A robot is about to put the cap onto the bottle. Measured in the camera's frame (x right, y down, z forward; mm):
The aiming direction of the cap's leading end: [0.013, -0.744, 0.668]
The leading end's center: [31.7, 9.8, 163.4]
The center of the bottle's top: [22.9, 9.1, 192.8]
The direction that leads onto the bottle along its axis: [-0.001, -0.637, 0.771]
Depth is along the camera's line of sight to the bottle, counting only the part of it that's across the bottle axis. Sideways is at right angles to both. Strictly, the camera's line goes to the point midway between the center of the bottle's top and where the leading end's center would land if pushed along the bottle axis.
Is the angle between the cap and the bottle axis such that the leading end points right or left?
Right
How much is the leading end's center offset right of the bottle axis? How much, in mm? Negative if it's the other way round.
12.6
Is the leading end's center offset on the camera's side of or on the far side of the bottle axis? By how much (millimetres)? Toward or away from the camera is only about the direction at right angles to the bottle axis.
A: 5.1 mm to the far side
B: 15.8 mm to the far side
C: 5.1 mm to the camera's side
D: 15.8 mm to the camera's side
D
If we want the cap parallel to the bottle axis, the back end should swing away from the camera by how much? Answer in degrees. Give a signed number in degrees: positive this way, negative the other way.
-8.2
